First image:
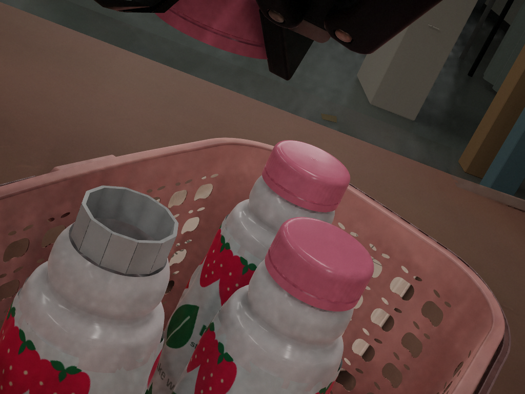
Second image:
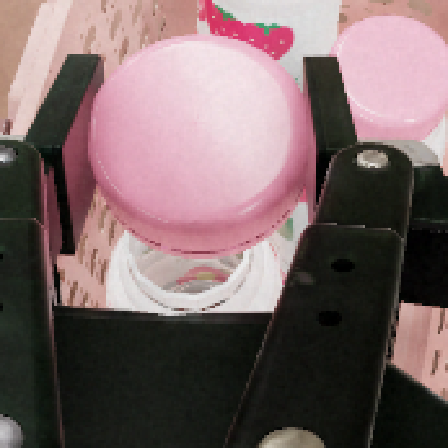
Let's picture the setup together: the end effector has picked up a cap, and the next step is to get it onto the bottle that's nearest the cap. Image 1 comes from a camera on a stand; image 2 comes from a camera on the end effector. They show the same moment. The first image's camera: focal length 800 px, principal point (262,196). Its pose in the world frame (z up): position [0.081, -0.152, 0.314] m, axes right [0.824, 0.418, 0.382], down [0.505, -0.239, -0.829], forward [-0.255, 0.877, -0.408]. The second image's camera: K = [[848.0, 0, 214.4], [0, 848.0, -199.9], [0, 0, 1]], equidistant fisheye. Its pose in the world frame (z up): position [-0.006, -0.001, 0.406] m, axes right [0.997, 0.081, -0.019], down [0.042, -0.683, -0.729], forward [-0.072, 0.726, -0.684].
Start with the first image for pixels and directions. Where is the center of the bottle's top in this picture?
(131,213)
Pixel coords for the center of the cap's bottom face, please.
(215,28)
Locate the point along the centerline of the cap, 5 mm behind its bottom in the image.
(221,13)
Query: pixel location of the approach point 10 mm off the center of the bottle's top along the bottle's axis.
(140,188)
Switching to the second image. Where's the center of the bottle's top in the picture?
(187,239)
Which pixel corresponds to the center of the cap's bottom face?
(202,160)
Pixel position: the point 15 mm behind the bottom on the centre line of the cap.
(197,127)
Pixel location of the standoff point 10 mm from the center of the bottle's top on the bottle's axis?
(185,228)
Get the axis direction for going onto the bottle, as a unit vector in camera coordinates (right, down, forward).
[0.02, 0.73, 0.68]
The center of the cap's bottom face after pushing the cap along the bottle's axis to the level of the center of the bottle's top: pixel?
(210,260)
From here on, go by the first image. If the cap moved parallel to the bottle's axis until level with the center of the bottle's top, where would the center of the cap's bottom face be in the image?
(137,227)
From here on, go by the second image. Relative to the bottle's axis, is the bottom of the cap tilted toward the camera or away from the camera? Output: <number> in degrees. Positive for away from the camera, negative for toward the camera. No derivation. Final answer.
-0.8
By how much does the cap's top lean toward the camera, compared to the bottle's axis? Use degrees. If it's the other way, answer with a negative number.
-0.8
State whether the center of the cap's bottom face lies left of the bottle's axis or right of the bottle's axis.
right
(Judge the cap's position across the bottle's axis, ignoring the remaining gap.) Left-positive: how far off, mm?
-5 mm
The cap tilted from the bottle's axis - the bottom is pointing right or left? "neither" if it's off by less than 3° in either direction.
neither
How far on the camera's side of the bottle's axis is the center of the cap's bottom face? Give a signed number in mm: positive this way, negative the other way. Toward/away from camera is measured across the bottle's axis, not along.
7
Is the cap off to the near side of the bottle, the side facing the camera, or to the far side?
near
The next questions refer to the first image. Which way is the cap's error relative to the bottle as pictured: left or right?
Right
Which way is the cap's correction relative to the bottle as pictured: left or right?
Left
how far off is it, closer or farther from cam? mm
closer, 8 mm
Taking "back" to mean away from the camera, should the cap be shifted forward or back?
back
